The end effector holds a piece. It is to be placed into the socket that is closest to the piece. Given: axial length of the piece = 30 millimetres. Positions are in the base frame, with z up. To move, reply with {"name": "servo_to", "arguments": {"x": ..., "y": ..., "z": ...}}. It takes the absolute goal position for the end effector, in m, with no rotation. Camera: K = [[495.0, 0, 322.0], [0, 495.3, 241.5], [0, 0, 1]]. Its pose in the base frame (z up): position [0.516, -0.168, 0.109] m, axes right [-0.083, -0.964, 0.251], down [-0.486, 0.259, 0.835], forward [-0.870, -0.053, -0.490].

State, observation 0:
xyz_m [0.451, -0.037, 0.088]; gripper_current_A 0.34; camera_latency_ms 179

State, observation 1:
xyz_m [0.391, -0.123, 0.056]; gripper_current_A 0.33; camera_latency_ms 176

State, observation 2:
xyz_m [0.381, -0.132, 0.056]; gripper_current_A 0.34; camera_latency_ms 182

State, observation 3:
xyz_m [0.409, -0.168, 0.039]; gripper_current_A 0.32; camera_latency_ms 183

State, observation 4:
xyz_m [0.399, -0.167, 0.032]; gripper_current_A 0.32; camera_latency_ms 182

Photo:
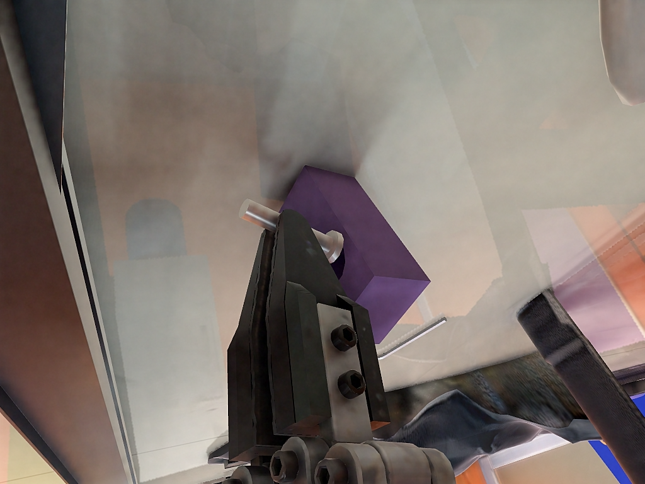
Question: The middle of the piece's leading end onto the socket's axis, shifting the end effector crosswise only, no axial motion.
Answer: {"name": "servo_to", "arguments": {"x": 0.392, "y": -0.161, "z": 0.030}}
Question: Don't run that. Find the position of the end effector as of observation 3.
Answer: [0.409, -0.168, 0.039]
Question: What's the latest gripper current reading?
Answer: 0.32 A
